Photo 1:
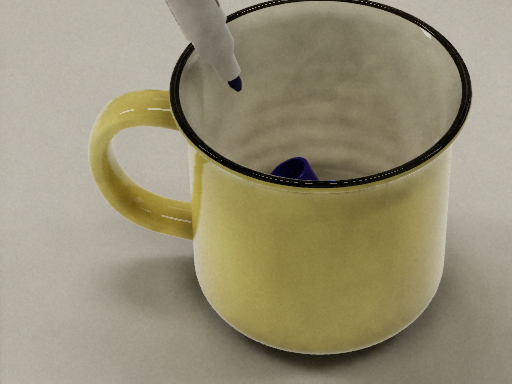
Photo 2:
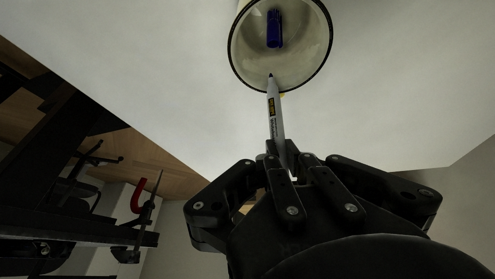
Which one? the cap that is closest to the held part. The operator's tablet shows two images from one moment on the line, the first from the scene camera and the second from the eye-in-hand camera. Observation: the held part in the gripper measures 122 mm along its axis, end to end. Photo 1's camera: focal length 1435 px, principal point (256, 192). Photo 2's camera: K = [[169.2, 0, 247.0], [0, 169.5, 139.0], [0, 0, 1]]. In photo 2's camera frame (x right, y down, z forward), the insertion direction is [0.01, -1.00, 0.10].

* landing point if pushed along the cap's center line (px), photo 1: (289, 166)
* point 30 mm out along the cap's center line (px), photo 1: (244, 107)
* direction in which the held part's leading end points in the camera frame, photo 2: [-0.06, -0.97, 0.24]

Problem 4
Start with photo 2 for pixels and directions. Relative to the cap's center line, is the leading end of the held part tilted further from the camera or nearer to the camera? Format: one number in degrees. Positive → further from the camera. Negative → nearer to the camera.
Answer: +8

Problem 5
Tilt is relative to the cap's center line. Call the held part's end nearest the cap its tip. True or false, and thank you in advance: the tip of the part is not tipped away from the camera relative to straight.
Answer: False
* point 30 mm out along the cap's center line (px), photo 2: (273, 69)
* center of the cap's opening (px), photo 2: (273, 44)

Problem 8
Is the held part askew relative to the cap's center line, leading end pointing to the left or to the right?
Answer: left
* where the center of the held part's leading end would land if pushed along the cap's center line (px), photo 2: (270, 44)
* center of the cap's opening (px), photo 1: (287, 172)
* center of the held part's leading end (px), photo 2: (270, 73)
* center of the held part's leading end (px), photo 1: (239, 90)
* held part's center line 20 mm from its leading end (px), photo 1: (215, 45)
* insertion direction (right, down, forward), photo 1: [0.49, 0.71, 0.50]

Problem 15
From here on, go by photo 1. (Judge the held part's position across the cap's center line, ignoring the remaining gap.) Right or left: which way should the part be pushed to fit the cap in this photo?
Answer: It should be pushed to the left.

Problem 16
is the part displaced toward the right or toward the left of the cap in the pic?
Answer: toward the right
